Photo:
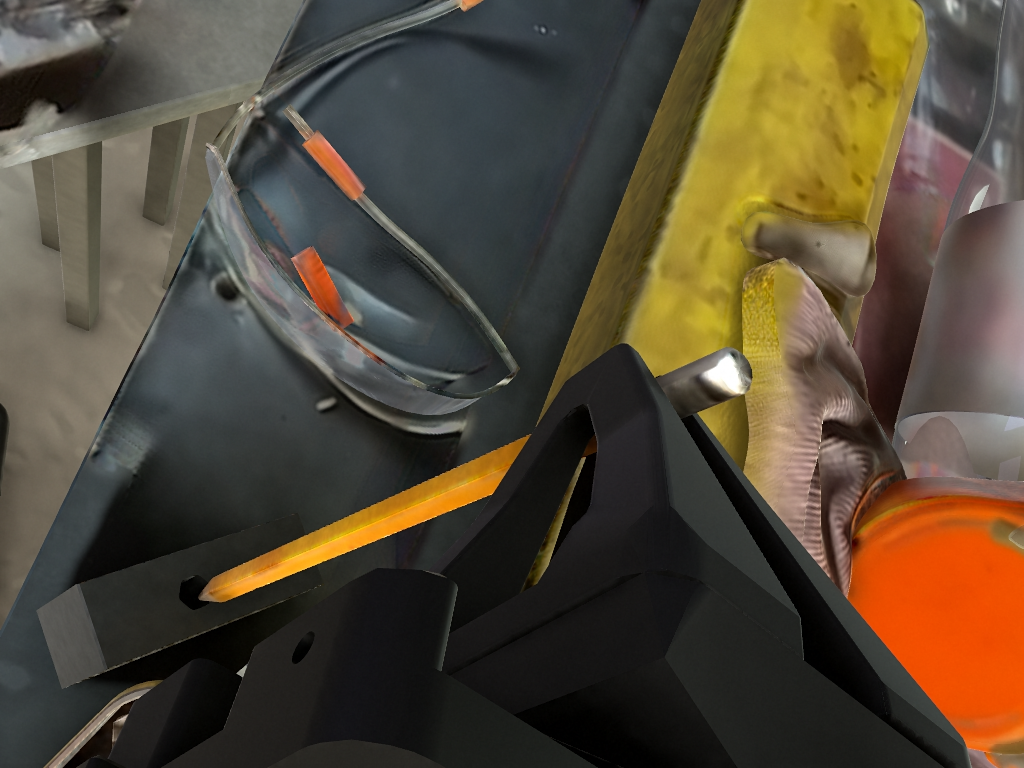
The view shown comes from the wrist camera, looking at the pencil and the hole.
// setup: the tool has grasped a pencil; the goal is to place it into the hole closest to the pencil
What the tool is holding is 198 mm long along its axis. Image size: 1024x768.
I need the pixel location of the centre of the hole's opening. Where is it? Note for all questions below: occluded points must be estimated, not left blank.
(195, 592)
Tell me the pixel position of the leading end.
(199, 598)
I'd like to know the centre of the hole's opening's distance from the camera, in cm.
30.7 cm
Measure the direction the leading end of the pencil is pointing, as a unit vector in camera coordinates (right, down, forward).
[-0.62, 0.32, 0.71]
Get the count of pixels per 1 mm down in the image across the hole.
3.5
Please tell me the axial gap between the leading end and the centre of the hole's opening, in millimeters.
1.8 mm
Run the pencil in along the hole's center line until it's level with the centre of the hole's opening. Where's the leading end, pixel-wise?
(196, 599)
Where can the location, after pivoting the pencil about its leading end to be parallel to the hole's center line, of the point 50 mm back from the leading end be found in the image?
(277, 559)
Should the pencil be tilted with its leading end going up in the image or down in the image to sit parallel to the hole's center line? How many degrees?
down, 1°
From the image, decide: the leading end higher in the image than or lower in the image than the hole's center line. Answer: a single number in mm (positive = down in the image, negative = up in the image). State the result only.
+1.9
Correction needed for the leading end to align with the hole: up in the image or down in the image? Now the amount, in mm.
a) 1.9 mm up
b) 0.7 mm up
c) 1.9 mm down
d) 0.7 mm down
a
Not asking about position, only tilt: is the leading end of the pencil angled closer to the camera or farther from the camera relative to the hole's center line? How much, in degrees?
farther, 1°
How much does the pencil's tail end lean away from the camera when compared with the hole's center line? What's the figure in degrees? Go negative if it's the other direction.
-1
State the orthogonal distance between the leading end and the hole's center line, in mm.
2.0 mm
